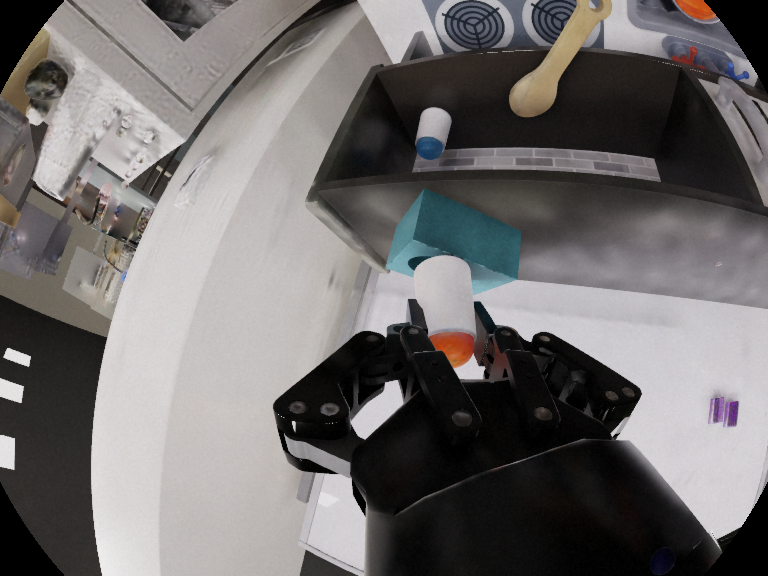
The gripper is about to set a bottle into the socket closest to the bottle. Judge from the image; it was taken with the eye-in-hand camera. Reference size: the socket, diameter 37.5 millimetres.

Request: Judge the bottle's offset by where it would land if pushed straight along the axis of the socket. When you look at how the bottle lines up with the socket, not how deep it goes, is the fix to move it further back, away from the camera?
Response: Yes
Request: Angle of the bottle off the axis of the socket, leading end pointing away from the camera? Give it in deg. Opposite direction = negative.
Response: +16.6
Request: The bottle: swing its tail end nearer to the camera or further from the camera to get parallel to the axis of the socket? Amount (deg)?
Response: further, 16.6 degrees
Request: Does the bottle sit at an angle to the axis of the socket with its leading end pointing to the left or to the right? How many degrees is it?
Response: left, 13.5 degrees
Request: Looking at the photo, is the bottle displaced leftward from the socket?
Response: No
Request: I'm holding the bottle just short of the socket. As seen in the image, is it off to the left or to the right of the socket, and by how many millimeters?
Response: To the right, 4.2 mm
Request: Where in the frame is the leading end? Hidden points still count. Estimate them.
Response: (441,272)
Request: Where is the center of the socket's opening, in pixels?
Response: (435,268)
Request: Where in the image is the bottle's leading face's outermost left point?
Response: (413,272)
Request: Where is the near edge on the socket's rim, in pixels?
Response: (437,257)
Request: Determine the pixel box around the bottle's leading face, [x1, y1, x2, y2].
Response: [413, 254, 469, 287]
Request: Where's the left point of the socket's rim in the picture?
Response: (407,263)
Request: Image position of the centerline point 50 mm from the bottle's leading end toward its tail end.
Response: (448,350)
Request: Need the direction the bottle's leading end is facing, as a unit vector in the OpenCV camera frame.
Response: [0.03, -0.84, 0.55]
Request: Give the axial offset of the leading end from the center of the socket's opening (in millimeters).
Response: 5.9 mm
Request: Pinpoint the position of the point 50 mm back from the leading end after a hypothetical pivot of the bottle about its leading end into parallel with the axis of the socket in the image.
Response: (424,353)
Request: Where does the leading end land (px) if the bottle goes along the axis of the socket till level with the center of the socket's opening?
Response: (443,263)
